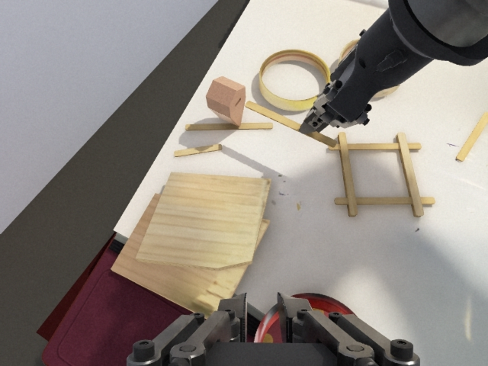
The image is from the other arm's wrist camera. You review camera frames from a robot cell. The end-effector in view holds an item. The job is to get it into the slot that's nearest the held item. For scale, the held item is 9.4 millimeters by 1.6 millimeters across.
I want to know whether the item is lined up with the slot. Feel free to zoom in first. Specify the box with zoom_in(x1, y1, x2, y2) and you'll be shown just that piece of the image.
zoom_in(210, 50, 310, 150)
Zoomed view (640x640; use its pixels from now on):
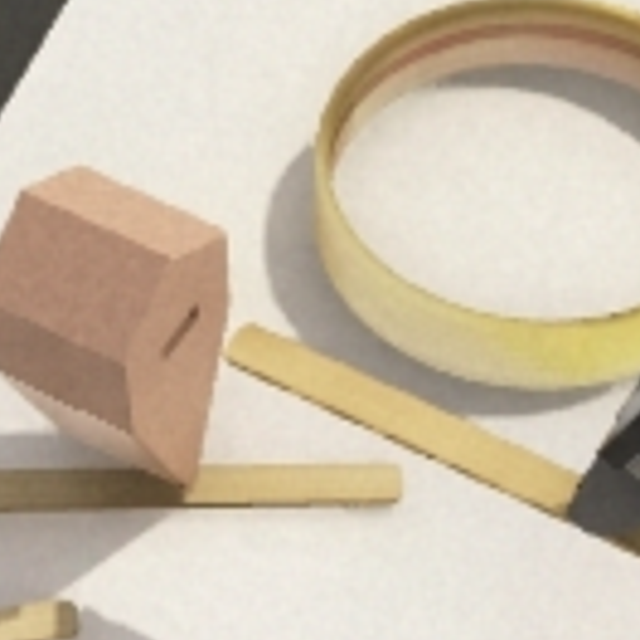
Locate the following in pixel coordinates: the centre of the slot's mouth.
[179, 333]
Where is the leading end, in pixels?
[232, 339]
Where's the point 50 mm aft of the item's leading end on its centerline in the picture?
[475, 452]
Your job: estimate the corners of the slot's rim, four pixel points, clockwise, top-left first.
[196, 302], [197, 318], [163, 364], [161, 348]
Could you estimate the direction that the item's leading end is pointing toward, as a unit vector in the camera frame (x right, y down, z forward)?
[-0.85, -0.45, 0.27]
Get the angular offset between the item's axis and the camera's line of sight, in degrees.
70 deg
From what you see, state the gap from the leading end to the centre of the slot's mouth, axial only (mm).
11.5 mm
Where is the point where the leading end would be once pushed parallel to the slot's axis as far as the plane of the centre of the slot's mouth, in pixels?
[178, 314]
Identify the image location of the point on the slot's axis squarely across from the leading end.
[233, 358]
